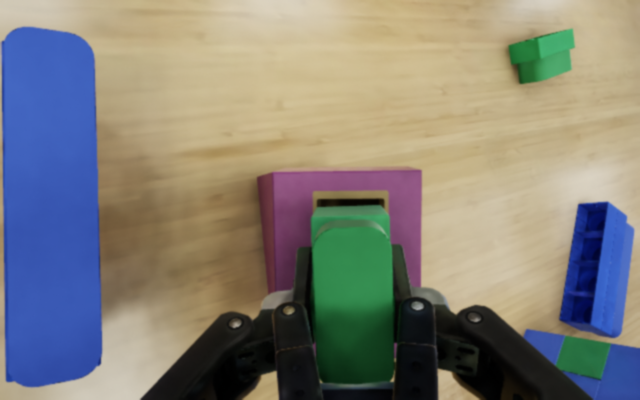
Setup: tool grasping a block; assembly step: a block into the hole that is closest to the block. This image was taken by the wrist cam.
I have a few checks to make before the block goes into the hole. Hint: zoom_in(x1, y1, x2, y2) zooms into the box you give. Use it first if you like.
zoom_in(210, 110, 500, 400)
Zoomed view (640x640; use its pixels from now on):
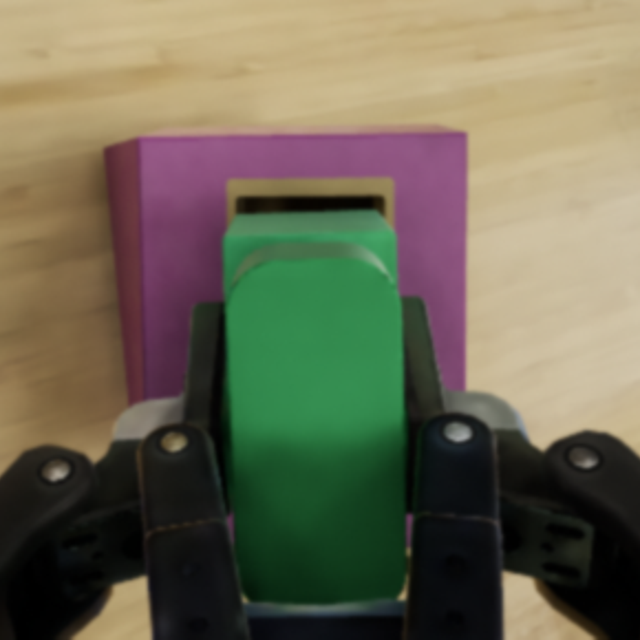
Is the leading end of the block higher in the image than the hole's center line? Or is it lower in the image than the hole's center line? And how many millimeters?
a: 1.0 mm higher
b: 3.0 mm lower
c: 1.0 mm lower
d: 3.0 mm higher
b
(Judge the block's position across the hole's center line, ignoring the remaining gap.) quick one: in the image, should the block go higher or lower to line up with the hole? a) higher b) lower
a
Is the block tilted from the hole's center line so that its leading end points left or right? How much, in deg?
0°
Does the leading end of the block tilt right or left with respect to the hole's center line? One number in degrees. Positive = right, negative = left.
0
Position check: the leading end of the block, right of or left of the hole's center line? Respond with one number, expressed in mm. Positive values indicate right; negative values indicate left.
-0.2
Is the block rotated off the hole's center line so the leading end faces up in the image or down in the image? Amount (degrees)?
Down, 1°
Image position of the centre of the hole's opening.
(311, 341)
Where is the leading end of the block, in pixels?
(310, 356)
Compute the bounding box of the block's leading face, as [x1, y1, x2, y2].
[233, 209, 386, 497]
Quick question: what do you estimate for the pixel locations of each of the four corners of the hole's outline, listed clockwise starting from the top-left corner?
(235, 196), (385, 195), (385, 483), (239, 482)
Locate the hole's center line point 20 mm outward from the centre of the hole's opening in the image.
(312, 366)
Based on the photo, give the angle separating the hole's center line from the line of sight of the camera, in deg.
14°
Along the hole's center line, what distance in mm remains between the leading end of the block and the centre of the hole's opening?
Hard to tell when looking along the axis: probably 0 to 6 mm. A look from the side would settle it.
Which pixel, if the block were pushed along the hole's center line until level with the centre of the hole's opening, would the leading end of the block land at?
(310, 354)
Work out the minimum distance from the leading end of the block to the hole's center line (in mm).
3.0 mm
